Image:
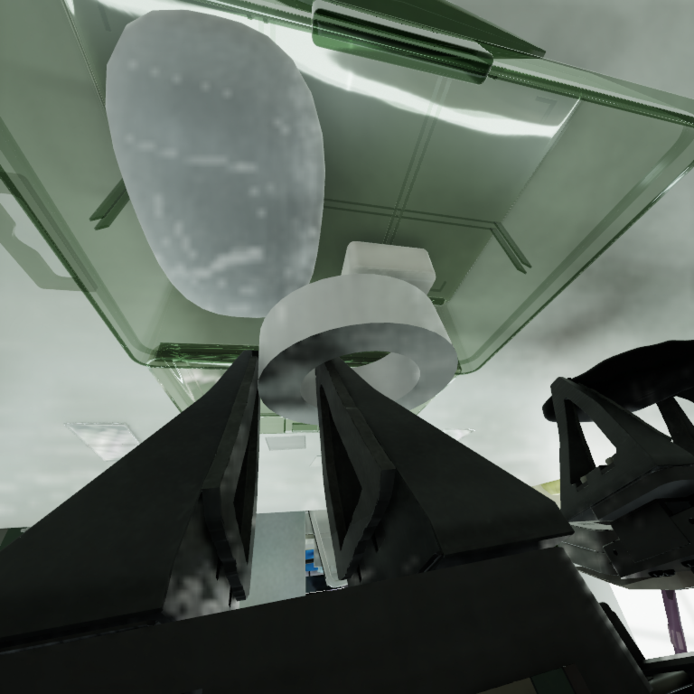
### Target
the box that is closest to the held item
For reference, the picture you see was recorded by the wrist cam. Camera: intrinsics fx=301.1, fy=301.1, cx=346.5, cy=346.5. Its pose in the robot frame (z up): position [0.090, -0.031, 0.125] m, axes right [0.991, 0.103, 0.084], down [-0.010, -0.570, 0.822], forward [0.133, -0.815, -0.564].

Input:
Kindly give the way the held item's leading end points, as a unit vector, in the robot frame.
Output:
[-0.06, -0.08, -0.99]
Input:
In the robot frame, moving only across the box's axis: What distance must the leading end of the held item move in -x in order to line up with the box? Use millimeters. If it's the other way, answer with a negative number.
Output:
4
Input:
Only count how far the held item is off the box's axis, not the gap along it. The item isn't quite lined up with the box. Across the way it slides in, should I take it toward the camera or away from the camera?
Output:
toward
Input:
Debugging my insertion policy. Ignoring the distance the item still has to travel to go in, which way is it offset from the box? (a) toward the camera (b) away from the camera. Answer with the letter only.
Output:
b
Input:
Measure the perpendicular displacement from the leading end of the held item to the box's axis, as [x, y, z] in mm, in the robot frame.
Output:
[-4.1, 24.0, 0.0]
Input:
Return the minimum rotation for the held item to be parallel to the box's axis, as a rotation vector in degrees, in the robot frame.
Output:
[5, -4, 0]
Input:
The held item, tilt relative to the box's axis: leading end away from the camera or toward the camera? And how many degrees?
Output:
Away, 4 degrees
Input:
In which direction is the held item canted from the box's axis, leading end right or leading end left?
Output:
Left
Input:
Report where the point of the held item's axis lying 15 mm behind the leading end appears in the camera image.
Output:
(358, 371)
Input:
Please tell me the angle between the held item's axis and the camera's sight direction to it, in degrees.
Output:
51 degrees
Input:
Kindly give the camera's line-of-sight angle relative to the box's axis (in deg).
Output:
44 degrees
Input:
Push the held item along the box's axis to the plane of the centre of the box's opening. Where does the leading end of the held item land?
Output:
(350, 329)
